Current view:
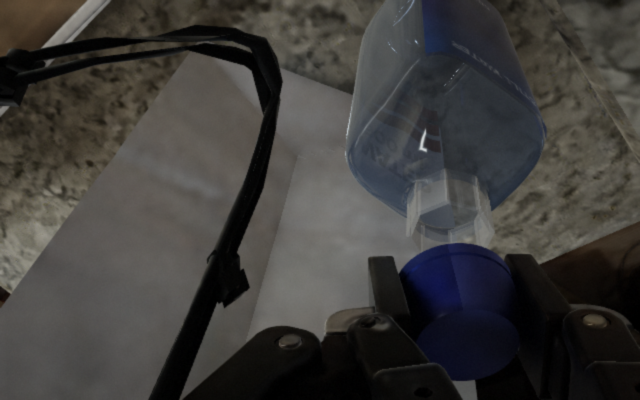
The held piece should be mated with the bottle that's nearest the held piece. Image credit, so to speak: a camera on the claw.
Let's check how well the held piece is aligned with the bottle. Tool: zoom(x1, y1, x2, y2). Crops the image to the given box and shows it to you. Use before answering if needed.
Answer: zoom(330, 120, 560, 350)
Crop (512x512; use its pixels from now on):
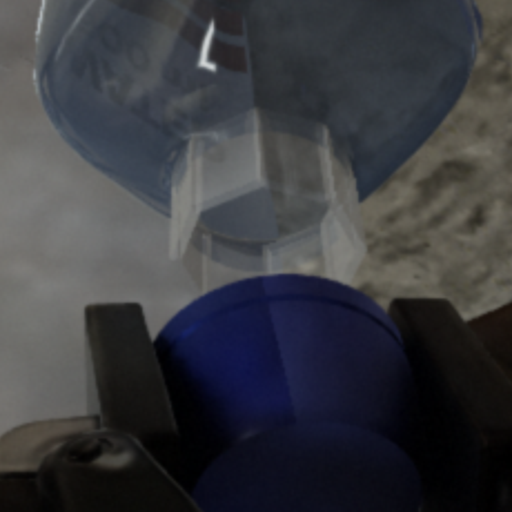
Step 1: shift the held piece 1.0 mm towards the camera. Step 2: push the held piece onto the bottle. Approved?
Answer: No. That move goes the wrong way. Tilt the held piece's tail end 6.8 degrees left, pivoting on its leading end. Move the held piece 1.0 mm away from the camera. Then guide it straight on.
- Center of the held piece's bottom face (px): (271, 370)
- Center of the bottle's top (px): (267, 256)
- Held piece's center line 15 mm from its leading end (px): (293, 461)
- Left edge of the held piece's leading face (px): (141, 386)
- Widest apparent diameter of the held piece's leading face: 263 px
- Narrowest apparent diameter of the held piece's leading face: 190 px
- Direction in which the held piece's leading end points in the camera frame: [0.01, -0.56, 0.83]
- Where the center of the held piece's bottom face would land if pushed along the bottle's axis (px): (262, 250)
